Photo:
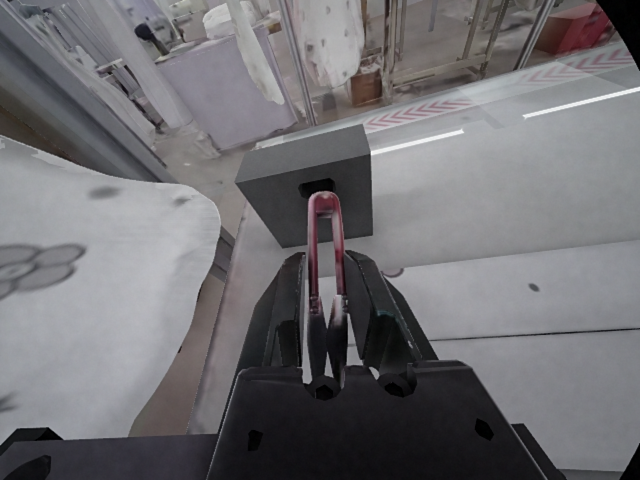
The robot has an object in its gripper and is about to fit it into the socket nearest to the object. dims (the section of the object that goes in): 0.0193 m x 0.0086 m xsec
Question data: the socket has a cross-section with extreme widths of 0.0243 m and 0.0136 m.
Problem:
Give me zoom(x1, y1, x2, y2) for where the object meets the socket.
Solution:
zoom(240, 160, 400, 320)
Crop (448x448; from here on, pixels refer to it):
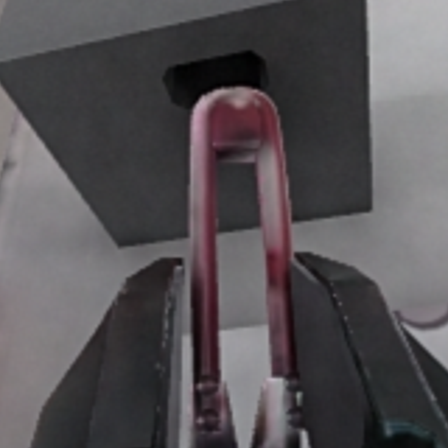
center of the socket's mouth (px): (216, 81)
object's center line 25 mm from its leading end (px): (238, 193)
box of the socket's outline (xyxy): [162, 50, 269, 109]
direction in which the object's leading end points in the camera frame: [-0.02, -0.91, 0.41]
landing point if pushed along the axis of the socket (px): (233, 71)
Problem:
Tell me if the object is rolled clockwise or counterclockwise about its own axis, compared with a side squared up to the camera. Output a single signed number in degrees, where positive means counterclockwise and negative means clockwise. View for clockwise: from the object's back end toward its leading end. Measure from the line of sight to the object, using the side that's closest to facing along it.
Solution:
-2.8
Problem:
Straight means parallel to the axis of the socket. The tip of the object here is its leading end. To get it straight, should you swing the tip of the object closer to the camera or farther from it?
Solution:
farther
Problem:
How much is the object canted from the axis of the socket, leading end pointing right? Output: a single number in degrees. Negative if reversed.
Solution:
-0.5
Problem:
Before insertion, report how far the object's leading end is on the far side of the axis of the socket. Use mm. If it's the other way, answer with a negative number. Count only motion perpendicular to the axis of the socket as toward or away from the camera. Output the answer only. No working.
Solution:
-2.8
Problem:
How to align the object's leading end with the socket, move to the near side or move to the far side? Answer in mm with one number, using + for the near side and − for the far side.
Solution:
-2.8
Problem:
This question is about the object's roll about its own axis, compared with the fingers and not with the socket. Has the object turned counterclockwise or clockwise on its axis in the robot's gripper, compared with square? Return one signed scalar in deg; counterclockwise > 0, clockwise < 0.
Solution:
0.6
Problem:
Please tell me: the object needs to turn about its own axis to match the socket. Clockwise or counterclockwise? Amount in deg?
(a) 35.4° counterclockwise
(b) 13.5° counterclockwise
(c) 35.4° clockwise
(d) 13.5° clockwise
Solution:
b
